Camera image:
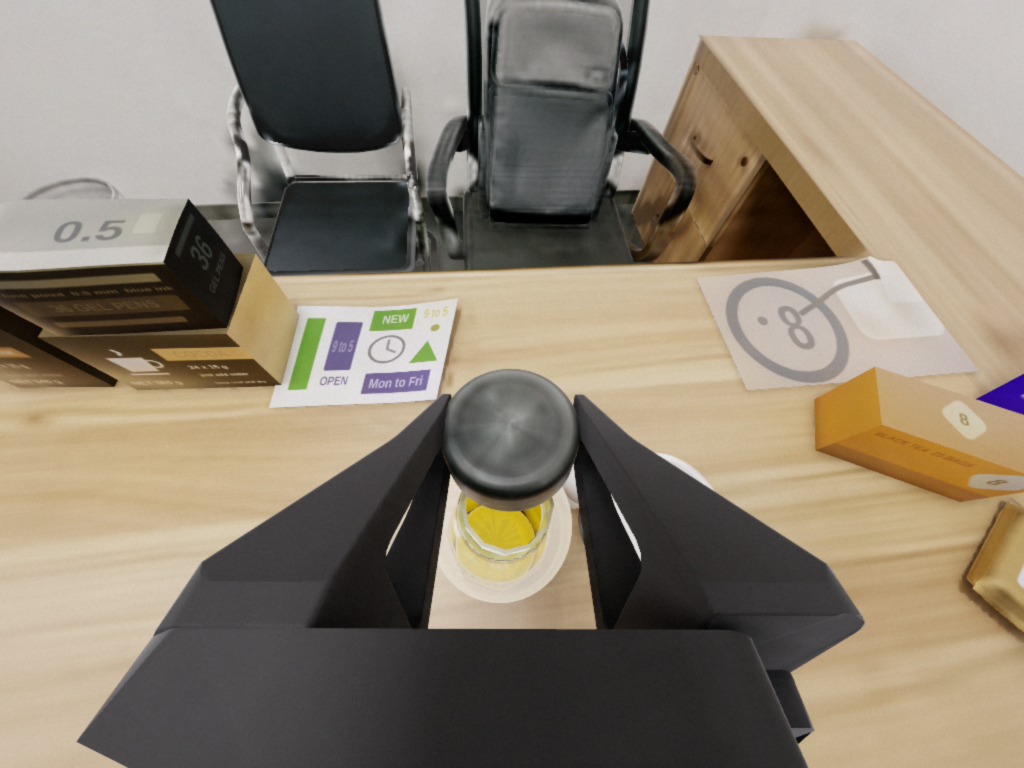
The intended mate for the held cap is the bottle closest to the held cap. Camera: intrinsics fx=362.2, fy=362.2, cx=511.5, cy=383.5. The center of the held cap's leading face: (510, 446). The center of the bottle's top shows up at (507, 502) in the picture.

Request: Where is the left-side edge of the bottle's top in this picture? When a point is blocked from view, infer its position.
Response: (460, 501)

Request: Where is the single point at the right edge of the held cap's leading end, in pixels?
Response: (574, 446)

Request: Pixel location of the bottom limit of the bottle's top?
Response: (507, 553)

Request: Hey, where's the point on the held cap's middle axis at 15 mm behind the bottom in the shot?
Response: (509, 427)

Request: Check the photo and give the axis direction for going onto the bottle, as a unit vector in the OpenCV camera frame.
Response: [-0.06, 0.47, 0.88]

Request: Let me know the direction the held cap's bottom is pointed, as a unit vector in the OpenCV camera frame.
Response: [0.01, 0.52, 0.85]

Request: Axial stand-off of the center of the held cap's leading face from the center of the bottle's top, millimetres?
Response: Hard to tell when looking along the axis: roughly 25 to 41 mm. A look from the side would settle it.

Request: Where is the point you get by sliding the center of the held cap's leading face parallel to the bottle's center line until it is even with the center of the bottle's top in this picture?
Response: (506, 469)

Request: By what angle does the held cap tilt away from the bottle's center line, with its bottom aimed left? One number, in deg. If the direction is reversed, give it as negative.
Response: -3.8

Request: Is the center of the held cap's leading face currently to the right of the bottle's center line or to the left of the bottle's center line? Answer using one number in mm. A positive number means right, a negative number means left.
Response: -0.6

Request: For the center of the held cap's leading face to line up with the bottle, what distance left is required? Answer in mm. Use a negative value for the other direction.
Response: -0.6

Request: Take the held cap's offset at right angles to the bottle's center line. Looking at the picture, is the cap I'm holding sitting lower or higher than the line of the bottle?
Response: higher

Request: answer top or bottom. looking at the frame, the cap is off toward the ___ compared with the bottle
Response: top

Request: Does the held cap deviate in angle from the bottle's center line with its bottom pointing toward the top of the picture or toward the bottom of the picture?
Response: down

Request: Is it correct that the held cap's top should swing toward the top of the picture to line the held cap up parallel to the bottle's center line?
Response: no
